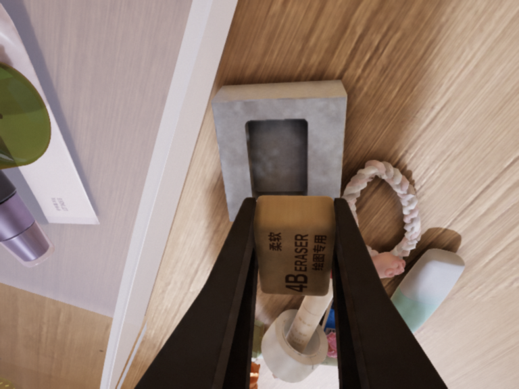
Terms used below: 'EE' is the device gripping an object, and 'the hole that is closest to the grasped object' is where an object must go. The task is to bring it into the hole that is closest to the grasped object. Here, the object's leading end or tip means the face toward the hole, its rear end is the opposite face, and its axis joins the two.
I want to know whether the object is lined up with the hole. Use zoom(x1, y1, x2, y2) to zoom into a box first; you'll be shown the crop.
zoom(140, 70, 440, 370)
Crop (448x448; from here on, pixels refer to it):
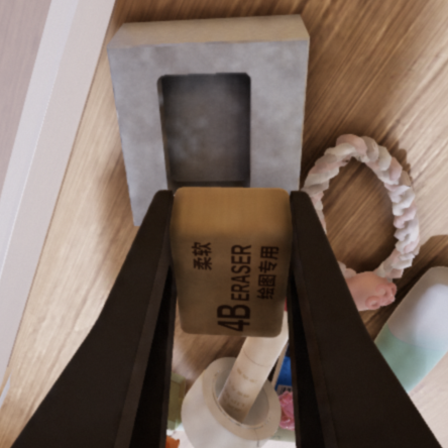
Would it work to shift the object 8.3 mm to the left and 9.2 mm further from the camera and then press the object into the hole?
Not yet. That move goes the wrong way. Tilt the object's rear end 9 degrees nearer to the camera, pivoting on its leading end. Move the object 8.3 mm to the left and 9.2 mm nearer to the camera. Then push it straight in.
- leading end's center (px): [231, 244]
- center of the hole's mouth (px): [206, 138]
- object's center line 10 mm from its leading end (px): [230, 277]
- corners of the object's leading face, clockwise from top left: [174, 183], [289, 184], [278, 294], [185, 290]
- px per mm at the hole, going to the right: 3.4
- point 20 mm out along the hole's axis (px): [202, 174]
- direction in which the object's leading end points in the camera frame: [0.10, -0.66, 0.74]
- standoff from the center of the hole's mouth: 36.3 mm
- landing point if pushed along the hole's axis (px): [232, 167]
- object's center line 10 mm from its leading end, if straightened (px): [230, 273]
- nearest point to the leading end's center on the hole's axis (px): [197, 211]
